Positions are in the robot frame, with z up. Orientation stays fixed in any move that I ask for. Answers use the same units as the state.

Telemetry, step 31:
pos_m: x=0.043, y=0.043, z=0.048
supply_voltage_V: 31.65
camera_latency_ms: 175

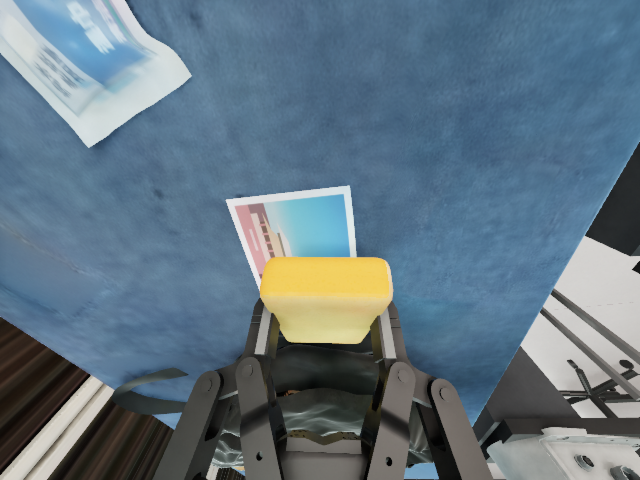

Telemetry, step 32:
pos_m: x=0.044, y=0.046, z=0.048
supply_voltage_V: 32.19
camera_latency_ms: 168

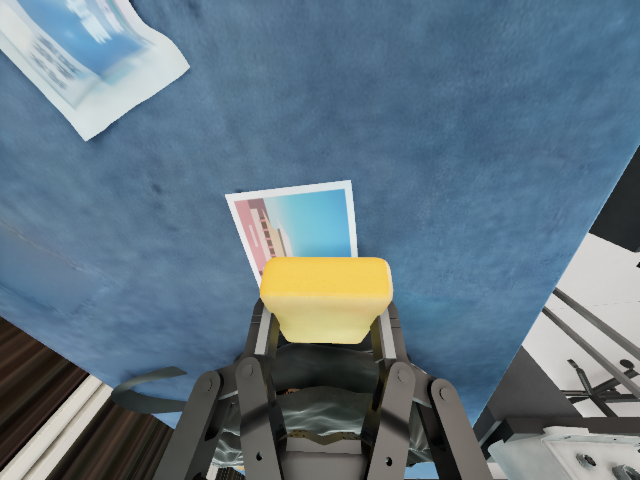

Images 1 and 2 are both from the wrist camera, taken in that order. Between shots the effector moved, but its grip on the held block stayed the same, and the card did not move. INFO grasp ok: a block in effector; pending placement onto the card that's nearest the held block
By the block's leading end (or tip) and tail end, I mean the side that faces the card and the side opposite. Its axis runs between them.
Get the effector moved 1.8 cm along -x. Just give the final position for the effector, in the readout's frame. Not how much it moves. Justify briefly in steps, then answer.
Now at x=0.044, y=0.046, z=0.048
Move by x=-0.018, y=0.000, z=0.000
x: 0.044 - 0.018 = 0.026
y: 0.046 + 0.000 = 0.046
z: 0.048 + 0.000 = 0.048
Answer: x=0.026, y=0.046, z=0.048
